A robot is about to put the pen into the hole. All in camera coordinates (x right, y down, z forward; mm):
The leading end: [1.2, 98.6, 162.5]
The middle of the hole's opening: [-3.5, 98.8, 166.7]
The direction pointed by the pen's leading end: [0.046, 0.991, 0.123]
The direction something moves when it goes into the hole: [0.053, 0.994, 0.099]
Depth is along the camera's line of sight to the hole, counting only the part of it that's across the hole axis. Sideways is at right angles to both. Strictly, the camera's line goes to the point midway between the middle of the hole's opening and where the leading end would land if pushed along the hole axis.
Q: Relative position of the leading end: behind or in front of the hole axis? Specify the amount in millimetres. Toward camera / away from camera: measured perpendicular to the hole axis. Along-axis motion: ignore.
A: 4.4 mm in front

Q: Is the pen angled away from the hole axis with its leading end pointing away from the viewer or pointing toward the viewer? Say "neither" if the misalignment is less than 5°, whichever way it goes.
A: neither

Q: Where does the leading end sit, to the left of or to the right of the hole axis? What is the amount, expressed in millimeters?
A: 4.5 mm right

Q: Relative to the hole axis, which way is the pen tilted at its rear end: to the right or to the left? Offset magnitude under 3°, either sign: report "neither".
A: neither
